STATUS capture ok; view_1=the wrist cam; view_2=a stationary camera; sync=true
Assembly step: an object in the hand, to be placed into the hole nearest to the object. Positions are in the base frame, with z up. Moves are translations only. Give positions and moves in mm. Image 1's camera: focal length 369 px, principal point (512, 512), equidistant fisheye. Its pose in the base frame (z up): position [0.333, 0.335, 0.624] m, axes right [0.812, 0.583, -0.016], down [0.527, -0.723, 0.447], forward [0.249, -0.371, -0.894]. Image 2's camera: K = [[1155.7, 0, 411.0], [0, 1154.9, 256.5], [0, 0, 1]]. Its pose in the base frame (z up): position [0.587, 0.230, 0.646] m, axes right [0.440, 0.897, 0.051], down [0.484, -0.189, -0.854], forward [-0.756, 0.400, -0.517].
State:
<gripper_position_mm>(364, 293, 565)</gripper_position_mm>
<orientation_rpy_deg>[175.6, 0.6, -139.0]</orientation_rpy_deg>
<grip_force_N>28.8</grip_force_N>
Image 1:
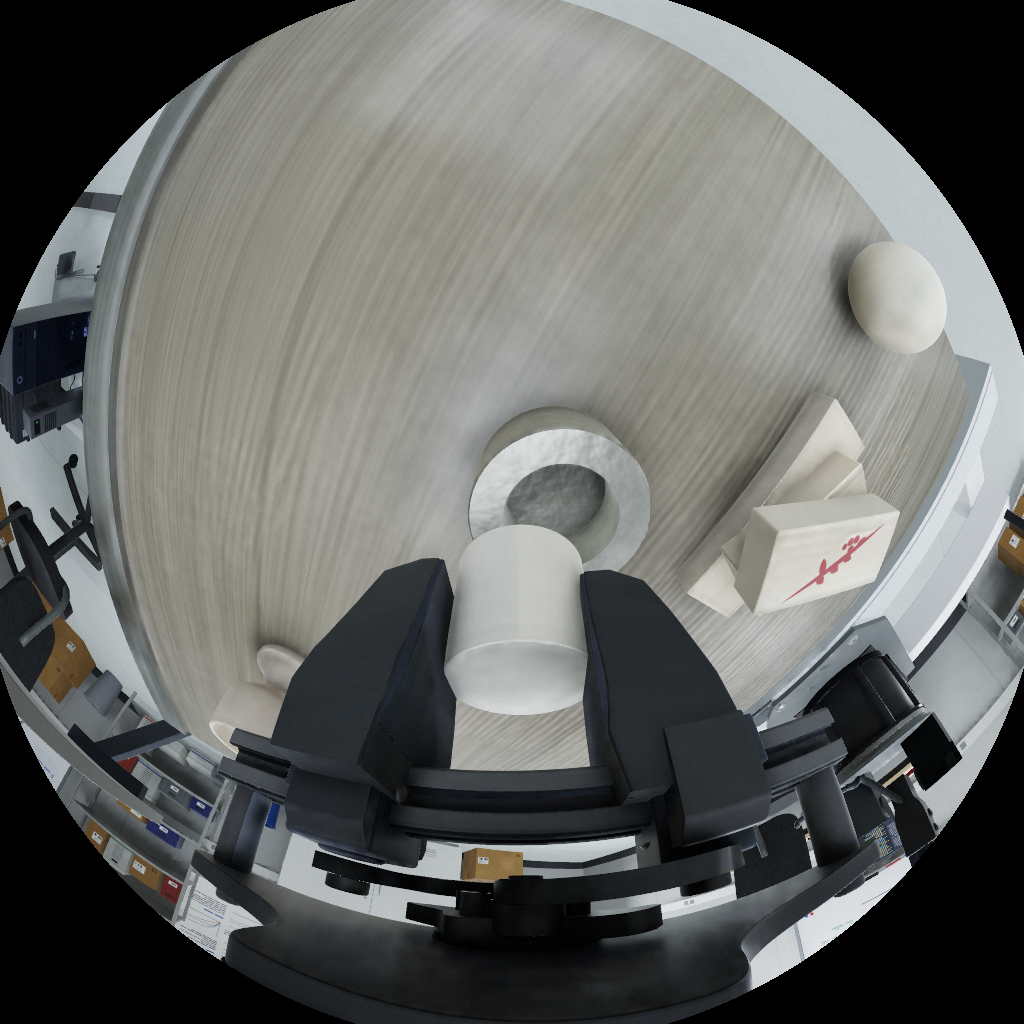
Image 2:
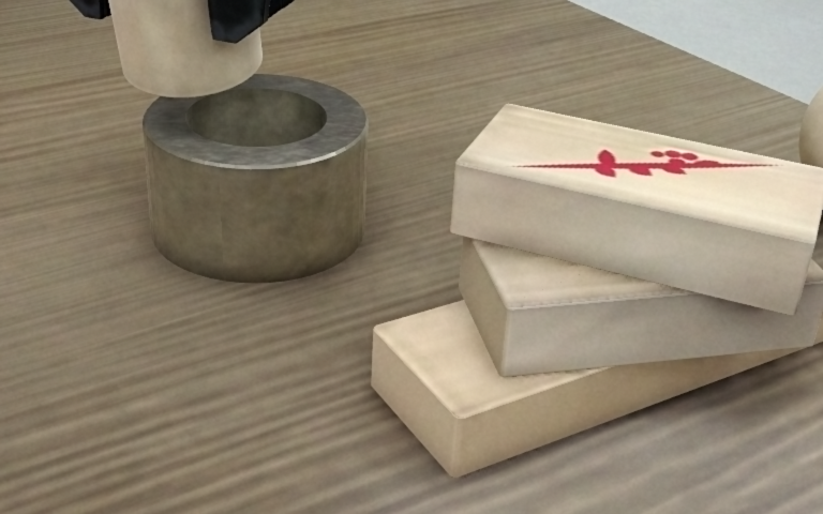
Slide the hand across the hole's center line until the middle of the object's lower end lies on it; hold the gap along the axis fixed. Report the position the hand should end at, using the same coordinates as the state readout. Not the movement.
(368, 305, 565)
